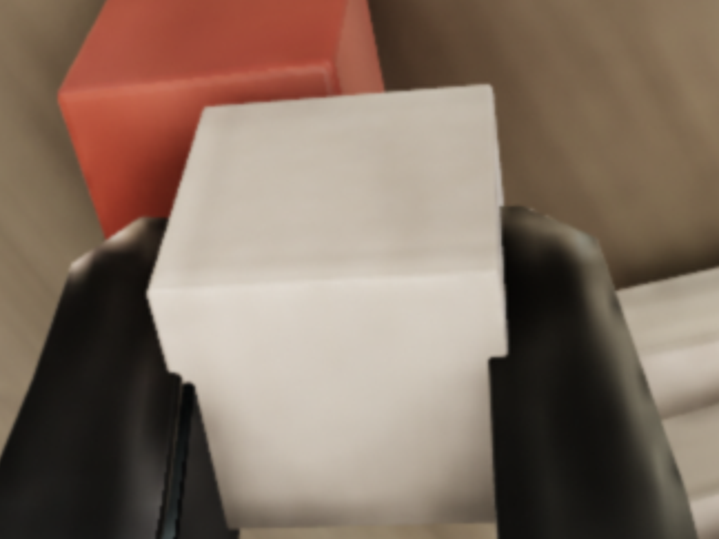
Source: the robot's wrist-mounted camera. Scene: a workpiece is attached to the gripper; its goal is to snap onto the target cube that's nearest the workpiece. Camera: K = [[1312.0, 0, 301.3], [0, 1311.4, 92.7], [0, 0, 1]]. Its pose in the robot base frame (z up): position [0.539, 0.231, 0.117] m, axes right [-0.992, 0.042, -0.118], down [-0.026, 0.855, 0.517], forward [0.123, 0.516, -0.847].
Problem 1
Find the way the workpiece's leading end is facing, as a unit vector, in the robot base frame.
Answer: [0.02, -0.01, -1.00]

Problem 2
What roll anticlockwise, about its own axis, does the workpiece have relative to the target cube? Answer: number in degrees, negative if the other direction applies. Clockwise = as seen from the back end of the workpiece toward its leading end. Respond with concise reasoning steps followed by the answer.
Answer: Across its leading end, its midline runs from [228, 220] to [503, 202]
Matched to the target cube, that would run from [230, 224] to [502, 196]
So it's rolled about 3° clockwise
Final answer: -3

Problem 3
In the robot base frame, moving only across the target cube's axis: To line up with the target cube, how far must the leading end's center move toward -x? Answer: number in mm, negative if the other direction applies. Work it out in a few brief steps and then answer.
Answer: Move to the right ≈ -14.7 mm, along [-0.98, 0.21, 0.00]
Move further from the camera ≈ 2.2 mm, along [0.21, 0.98, 0.00]
x: -14.7 × -0.98 + 2.2 × 0.21 = 14.9 mm
Final answer: -14.9

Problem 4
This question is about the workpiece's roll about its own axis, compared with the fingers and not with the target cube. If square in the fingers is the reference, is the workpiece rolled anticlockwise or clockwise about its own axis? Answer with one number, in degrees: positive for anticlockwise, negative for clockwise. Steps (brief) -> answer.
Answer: Across its leading end, its midline runs from [228, 220] to [503, 202]
Square in the fingers, that would run from [228, 218] to [503, 204]
So it's rolled about 1° anticlockwise
Final answer: 1

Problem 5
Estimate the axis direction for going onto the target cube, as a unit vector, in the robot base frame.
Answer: [0.00, 0.00, -1.00]

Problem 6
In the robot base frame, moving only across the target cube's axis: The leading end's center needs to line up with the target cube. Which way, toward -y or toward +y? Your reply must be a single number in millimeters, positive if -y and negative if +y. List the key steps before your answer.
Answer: Move to the right ≈ -14.7 mm, along [-0.98, 0.21, 0.00]
Move further from the camera ≈ 2.2 mm, along [0.21, 0.98, 0.00]
y: -14.7 × 0.21 + 2.2 × 0.98 = -0.9 mm
Final answer: 0.9

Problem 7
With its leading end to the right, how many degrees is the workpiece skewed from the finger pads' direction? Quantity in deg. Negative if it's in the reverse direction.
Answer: 0

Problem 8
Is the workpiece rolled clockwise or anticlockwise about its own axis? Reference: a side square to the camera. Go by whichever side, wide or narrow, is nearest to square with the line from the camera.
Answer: anticlockwise

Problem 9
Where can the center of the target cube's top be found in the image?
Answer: [221, 195]

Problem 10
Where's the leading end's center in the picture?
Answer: [363, 211]

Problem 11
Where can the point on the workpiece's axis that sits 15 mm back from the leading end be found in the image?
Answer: [353, 307]

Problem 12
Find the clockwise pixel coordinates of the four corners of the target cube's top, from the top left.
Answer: [50, 93], [332, 60], [382, 290], [125, 311]

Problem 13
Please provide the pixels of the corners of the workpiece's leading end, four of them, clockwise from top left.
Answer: [202, 105], [492, 82], [513, 309], [252, 323]

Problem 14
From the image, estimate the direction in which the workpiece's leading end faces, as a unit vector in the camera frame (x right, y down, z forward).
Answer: [0.10, -0.52, 0.85]

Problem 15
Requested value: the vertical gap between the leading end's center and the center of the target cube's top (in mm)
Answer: 0.6

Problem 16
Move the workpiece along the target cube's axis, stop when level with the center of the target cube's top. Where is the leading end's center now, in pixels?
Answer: [364, 207]

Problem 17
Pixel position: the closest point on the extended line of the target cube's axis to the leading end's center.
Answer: [220, 198]
